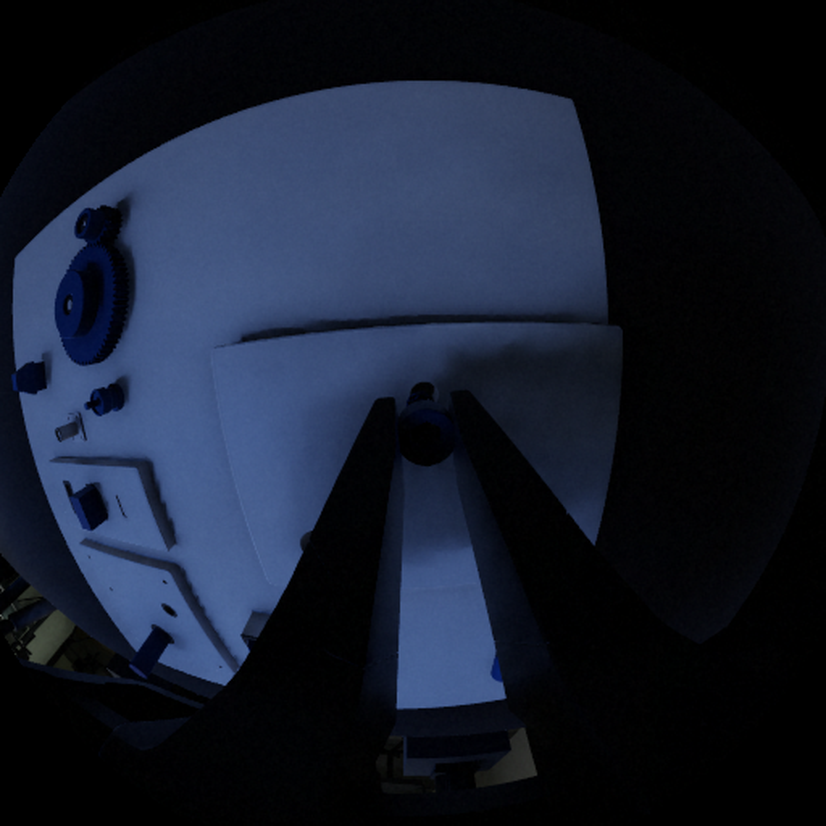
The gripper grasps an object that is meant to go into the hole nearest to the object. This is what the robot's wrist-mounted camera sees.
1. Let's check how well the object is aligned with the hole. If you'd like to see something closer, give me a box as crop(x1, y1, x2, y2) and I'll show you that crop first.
crop(320, 310, 490, 480)
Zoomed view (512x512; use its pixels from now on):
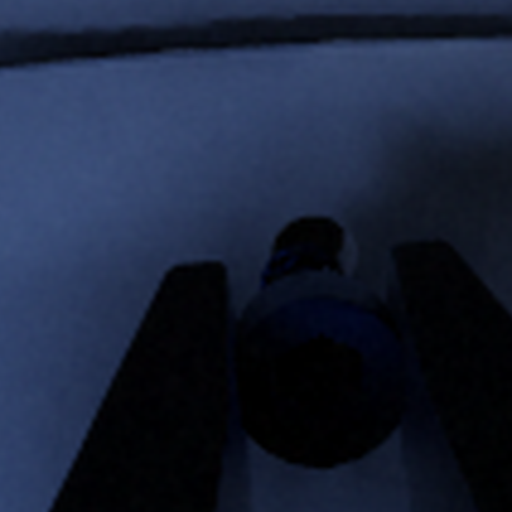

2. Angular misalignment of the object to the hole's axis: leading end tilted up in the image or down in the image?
Up

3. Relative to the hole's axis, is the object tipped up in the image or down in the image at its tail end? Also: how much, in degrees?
2° down

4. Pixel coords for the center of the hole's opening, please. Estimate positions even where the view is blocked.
(314, 257)

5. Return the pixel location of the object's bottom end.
(302, 282)

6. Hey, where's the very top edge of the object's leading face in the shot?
(302, 240)

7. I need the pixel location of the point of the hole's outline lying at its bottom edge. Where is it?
(313, 299)

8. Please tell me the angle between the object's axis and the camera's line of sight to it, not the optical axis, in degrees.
15

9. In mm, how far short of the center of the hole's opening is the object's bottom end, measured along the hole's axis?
Hard to tell from nearly end-on: roughly 3 to 14 mm. A look from the side would settle it.

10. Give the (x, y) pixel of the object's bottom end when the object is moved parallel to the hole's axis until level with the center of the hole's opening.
(298, 260)

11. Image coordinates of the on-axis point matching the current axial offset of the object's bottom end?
(319, 279)
